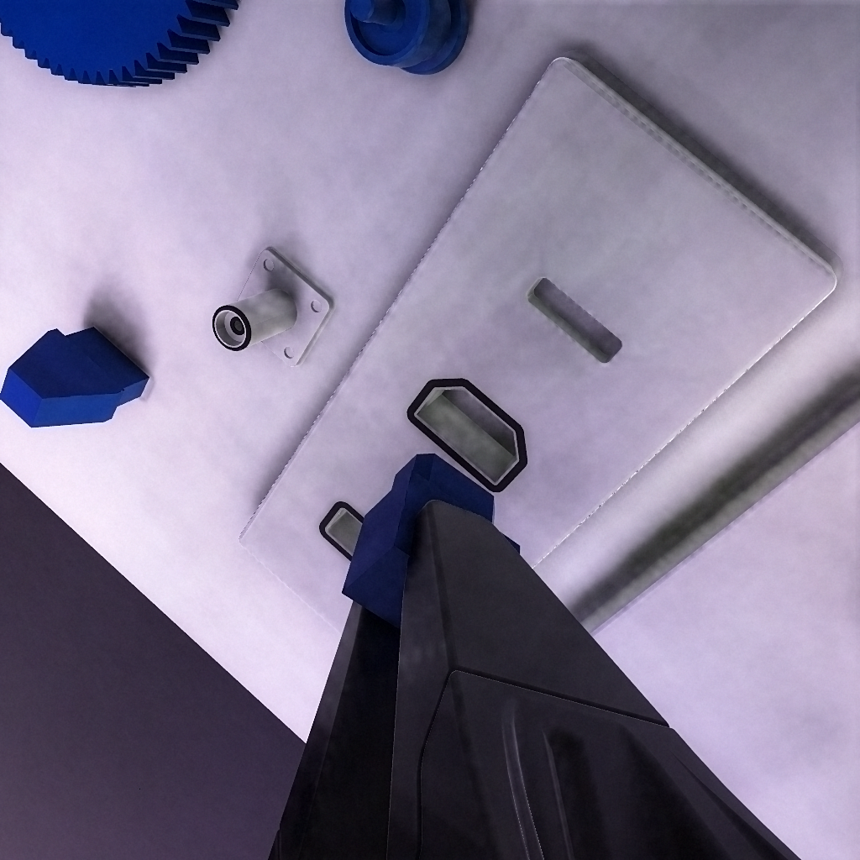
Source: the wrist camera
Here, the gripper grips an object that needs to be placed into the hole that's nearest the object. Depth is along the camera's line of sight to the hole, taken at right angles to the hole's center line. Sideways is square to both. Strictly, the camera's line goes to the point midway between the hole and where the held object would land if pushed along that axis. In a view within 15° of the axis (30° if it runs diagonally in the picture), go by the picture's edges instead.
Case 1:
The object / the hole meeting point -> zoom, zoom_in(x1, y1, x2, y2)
zoom_in(340, 340, 590, 590)
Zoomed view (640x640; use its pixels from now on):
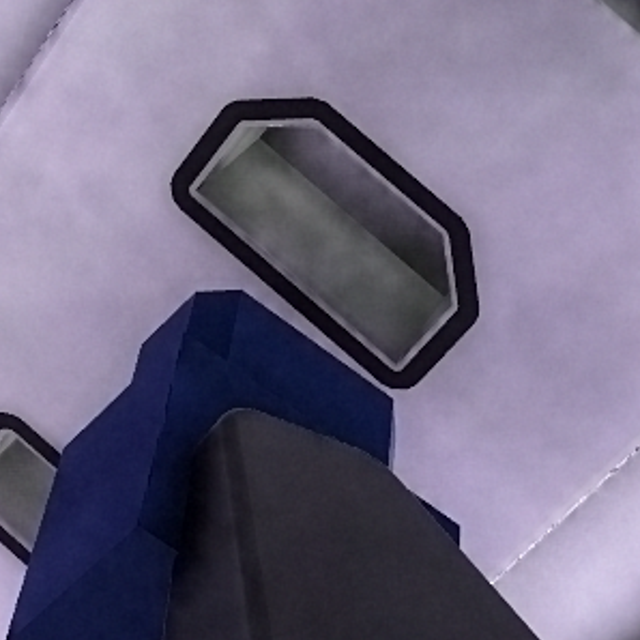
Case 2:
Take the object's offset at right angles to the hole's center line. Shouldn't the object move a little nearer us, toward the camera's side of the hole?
Yes
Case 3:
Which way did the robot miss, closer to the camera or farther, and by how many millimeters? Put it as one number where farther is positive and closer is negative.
+4.2 mm
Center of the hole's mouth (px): (335, 230)
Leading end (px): (279, 380)
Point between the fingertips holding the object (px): (217, 549)
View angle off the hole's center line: 30.1°
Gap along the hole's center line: 12.0 mm
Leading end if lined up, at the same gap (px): (270, 300)
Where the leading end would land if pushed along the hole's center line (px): (342, 305)
